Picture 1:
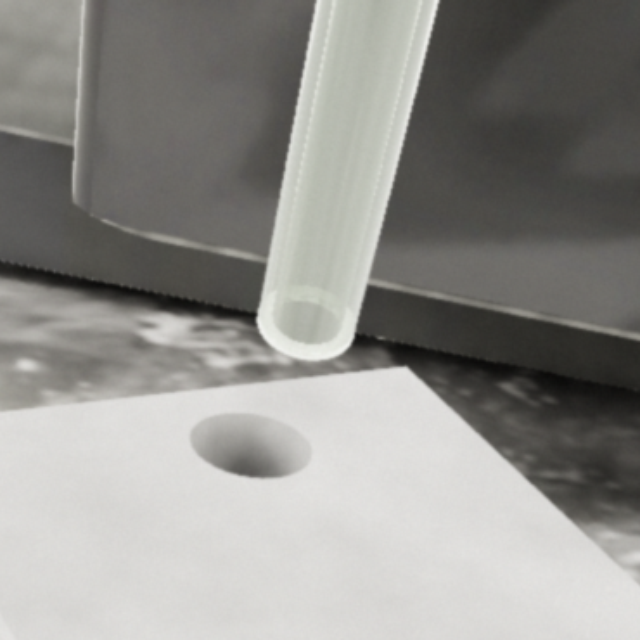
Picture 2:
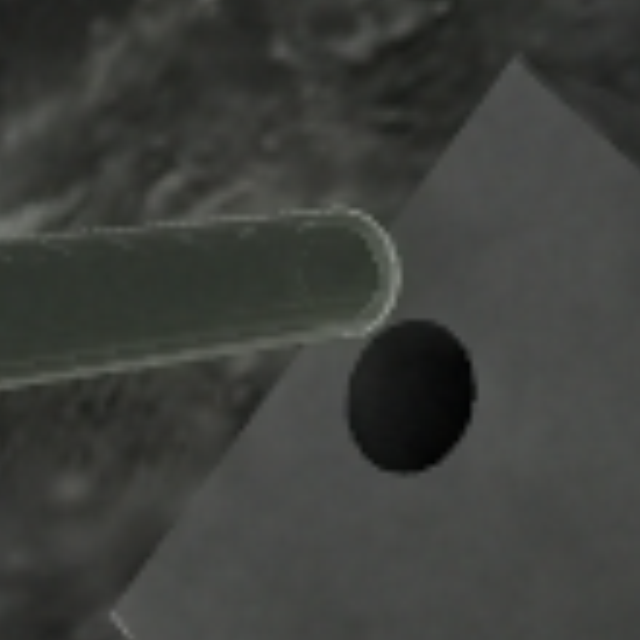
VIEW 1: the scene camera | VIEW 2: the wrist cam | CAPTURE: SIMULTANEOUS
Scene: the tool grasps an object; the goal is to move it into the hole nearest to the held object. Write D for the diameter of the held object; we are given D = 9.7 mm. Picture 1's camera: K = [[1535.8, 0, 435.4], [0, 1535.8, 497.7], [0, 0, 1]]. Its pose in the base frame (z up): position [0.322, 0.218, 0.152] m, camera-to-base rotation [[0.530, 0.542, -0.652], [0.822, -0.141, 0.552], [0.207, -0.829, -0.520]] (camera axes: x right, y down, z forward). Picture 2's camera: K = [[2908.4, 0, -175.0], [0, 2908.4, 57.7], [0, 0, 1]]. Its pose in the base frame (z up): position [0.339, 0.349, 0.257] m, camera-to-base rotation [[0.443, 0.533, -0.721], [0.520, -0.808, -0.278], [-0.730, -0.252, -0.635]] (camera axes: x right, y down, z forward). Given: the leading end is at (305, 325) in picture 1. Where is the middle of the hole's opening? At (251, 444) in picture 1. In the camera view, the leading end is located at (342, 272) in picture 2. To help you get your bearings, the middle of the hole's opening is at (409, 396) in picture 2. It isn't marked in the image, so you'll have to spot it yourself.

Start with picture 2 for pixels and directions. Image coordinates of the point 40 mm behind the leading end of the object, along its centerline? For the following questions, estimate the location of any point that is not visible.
(25, 310)
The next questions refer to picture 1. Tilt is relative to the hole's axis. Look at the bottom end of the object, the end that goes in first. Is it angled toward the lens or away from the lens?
away
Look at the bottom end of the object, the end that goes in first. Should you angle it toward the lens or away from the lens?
toward
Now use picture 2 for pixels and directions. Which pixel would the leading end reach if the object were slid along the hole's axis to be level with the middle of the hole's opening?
(426, 300)
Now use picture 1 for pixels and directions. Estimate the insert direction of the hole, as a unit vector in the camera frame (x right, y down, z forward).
[-0.21, 0.83, 0.52]
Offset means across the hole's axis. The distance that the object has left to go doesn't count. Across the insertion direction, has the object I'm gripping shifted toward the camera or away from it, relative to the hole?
It has shifted away from the camera.
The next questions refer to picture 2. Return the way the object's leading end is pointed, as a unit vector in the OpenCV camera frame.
[0.66, -0.01, 0.75]
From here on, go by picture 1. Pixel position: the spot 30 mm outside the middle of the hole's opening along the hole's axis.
(300, 160)
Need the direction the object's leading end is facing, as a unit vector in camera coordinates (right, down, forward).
[-0.22, 0.63, 0.74]
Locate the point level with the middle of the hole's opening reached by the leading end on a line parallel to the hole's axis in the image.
(289, 416)
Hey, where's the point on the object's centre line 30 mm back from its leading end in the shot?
(361, 73)
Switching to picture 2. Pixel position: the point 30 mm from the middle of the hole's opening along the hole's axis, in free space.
(157, 321)
